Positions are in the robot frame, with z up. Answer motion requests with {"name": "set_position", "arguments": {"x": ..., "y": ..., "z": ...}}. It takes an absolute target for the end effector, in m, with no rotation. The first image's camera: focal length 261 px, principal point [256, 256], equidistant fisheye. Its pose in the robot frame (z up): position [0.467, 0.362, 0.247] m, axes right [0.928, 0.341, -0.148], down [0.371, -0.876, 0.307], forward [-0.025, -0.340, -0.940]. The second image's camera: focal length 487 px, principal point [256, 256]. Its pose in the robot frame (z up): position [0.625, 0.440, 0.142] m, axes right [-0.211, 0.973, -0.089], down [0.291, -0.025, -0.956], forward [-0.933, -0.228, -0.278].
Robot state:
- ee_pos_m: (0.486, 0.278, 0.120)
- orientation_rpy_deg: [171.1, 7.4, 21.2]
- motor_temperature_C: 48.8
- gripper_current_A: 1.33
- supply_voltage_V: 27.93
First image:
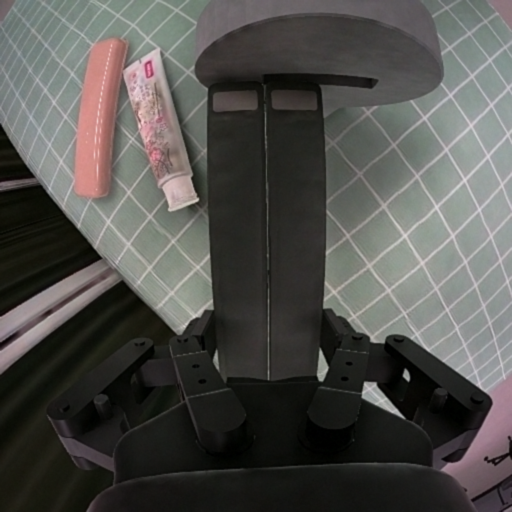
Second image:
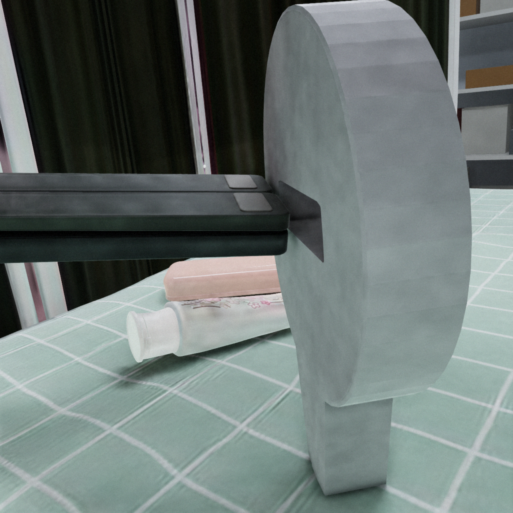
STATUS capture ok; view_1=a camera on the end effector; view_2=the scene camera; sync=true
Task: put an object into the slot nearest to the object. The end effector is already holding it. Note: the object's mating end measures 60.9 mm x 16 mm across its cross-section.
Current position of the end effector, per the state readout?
(0.486, 0.278, 0.120)
